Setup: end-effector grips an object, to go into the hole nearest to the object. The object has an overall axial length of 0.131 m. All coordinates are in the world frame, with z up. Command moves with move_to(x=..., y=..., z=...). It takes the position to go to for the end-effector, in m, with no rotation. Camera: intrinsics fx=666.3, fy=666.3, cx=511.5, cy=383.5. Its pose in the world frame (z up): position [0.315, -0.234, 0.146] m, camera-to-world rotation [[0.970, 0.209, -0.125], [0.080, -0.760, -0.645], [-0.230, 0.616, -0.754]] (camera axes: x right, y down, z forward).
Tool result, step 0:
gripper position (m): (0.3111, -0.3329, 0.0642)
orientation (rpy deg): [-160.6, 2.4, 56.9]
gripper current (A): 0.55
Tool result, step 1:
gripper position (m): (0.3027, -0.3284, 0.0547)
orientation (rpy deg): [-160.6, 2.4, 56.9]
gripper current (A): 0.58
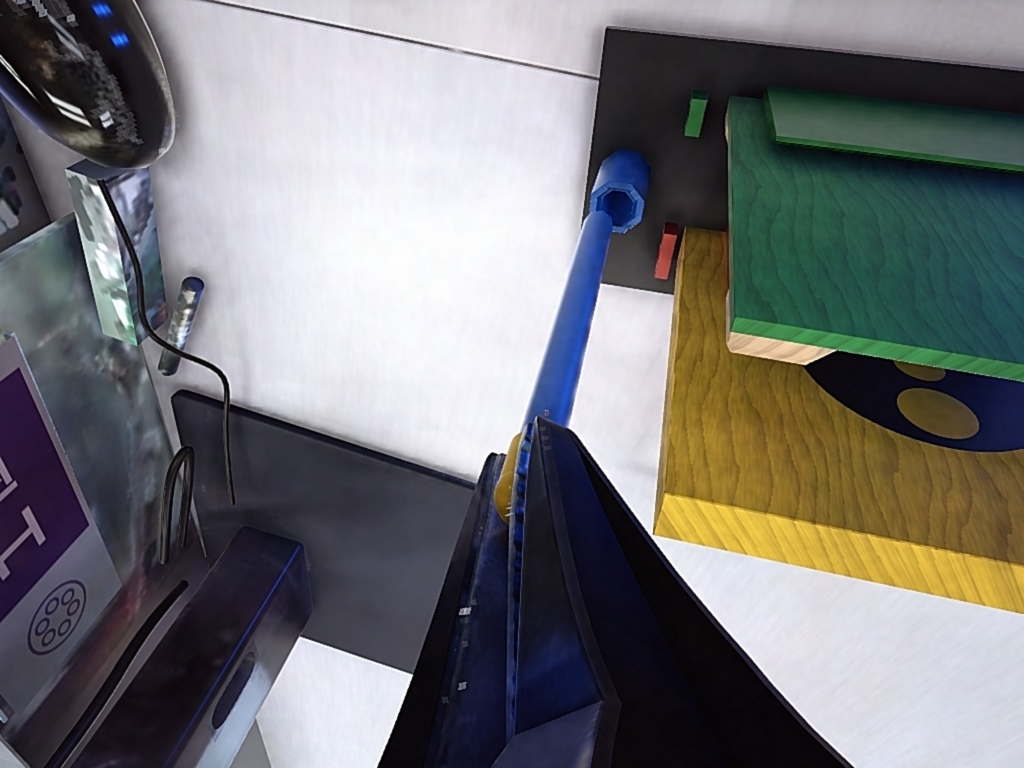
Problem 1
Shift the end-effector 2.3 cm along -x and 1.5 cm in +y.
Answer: move_to(x=0.2797, y=-0.3134, z=0.0547)
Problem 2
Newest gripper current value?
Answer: 0.58 A
